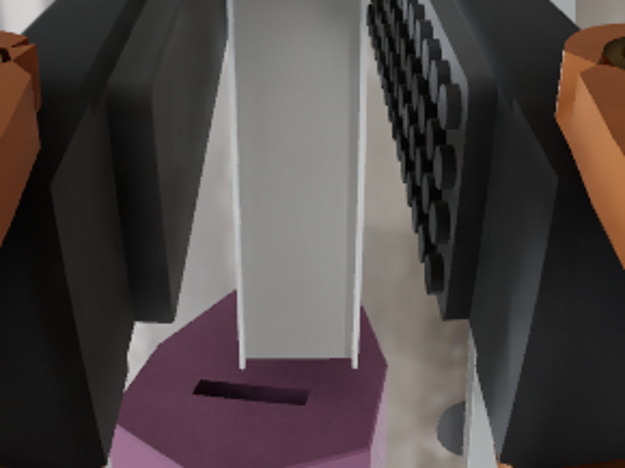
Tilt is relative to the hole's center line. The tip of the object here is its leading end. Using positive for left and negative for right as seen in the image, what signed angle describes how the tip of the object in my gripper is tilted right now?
2°
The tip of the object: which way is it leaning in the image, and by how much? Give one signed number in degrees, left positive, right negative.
2°
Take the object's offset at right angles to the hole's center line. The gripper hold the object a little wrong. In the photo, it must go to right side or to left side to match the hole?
Left side
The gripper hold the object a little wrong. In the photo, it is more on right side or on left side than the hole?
Right side
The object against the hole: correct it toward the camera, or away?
away
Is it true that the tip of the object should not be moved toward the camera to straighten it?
No
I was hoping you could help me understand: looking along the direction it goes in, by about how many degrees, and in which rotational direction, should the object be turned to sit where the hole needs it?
12° clockwise
